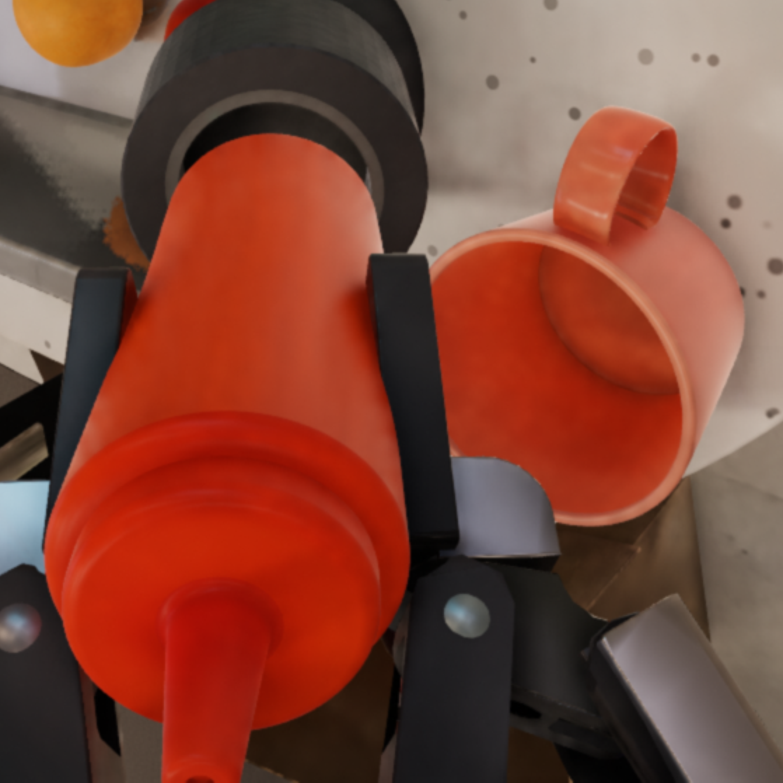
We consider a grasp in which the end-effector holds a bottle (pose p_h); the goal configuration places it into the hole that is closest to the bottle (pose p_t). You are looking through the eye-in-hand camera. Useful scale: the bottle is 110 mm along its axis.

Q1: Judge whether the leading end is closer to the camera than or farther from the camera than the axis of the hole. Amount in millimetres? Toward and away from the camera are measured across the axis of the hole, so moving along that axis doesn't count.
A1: closer, 5.9 mm

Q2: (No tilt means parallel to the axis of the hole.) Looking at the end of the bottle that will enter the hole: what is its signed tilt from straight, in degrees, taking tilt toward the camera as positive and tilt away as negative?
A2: -4°

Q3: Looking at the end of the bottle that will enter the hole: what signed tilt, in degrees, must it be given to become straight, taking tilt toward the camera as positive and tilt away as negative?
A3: 4°

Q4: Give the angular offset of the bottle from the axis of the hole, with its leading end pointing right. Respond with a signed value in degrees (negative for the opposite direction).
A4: -1

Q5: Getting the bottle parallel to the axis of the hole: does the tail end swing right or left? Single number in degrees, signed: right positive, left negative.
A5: -1

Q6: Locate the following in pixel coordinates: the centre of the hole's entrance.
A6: x=275, y=191

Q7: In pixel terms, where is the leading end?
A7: x=272, y=228

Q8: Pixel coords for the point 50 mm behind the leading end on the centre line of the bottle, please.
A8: x=280, y=391

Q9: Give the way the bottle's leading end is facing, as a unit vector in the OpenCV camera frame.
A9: [-0.07, -0.42, 0.91]

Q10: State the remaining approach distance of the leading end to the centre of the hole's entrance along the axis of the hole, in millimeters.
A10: 26.1 mm

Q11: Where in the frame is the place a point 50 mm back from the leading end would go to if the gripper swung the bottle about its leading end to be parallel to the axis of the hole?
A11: x=270, y=412

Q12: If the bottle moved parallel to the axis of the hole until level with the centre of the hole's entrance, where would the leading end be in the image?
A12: x=273, y=162
